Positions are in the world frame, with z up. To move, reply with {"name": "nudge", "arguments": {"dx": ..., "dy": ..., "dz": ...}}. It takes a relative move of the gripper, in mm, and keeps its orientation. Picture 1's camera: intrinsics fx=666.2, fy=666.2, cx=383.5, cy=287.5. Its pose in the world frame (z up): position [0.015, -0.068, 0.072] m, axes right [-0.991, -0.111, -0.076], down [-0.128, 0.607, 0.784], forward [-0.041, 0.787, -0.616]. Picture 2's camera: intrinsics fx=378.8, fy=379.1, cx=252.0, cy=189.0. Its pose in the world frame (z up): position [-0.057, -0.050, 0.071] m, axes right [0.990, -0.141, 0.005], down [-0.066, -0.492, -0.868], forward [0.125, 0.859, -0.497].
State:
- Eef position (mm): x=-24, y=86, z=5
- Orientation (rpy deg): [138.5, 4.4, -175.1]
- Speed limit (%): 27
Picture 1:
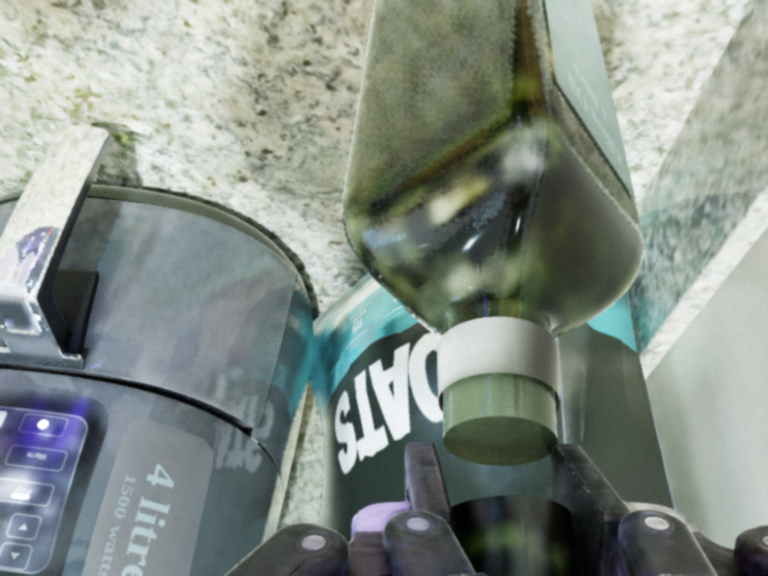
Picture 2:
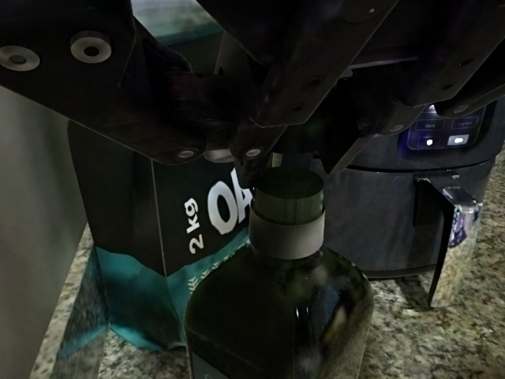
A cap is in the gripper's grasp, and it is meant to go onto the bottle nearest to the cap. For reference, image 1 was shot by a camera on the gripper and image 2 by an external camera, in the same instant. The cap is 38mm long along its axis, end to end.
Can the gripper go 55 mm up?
{"name": "nudge", "arguments": {"dx": 0, "dy": 0, "dz": 55}}
